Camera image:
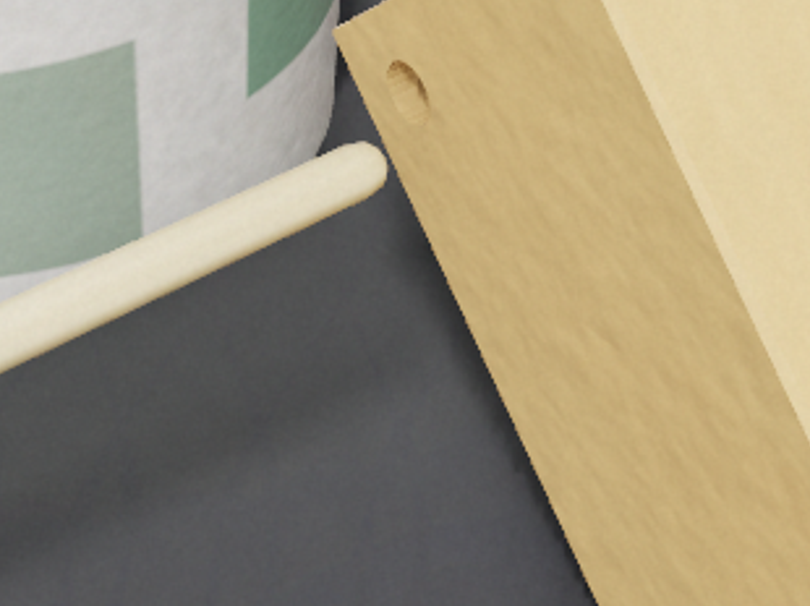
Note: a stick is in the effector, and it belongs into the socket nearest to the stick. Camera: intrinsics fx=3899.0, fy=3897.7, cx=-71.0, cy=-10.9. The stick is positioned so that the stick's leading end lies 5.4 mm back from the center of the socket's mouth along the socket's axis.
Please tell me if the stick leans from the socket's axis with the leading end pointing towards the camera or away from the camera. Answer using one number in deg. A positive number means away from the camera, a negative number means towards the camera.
-2
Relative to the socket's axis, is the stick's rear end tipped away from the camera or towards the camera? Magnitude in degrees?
away, 2°
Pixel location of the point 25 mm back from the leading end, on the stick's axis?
(53, 313)
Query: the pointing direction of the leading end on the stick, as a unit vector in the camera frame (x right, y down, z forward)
[0.86, -0.37, 0.36]
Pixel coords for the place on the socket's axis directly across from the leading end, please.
(342, 123)
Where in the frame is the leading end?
(378, 160)
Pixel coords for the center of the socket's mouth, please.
(408, 93)
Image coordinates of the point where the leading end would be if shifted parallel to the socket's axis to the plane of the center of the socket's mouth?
(445, 130)
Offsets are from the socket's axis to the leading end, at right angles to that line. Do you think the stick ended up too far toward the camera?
Yes
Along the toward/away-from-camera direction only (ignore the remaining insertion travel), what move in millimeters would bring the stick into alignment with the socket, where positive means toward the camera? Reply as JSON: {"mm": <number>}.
{"mm": -2.4}
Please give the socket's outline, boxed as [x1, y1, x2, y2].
[387, 60, 430, 127]
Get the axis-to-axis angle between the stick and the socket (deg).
2°
